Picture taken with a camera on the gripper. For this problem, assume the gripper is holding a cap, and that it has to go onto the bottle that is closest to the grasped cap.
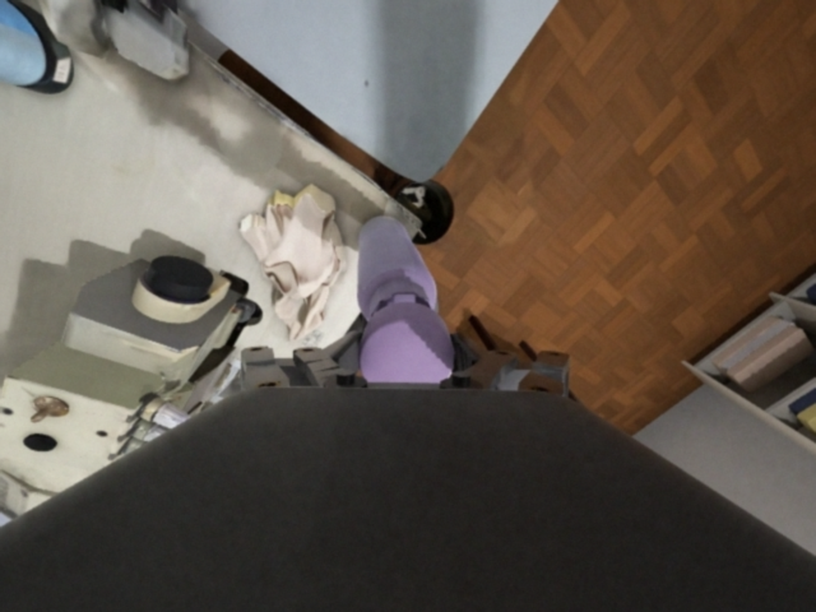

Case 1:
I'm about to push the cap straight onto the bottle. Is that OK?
No. Swing the cap's rear end 6° right and 8° away from the camera, pivoting on its leading end. Move the cap 1 mm right and 3 mm away from the camera. Then slide it straight on.
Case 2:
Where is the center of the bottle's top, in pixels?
[403, 321]
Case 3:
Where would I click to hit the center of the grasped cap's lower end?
[406, 341]
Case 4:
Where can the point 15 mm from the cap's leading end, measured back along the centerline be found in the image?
[406, 353]
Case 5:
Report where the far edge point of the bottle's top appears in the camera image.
[410, 347]
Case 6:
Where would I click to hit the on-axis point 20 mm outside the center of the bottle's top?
[407, 336]
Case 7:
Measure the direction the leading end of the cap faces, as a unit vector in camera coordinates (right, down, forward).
[-0.01, -0.37, 0.93]
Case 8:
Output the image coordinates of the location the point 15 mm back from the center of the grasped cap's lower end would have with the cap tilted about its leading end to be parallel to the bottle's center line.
[409, 355]
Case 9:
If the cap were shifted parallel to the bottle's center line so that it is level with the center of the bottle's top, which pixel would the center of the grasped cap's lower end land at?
[401, 319]
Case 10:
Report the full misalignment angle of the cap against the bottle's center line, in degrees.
10
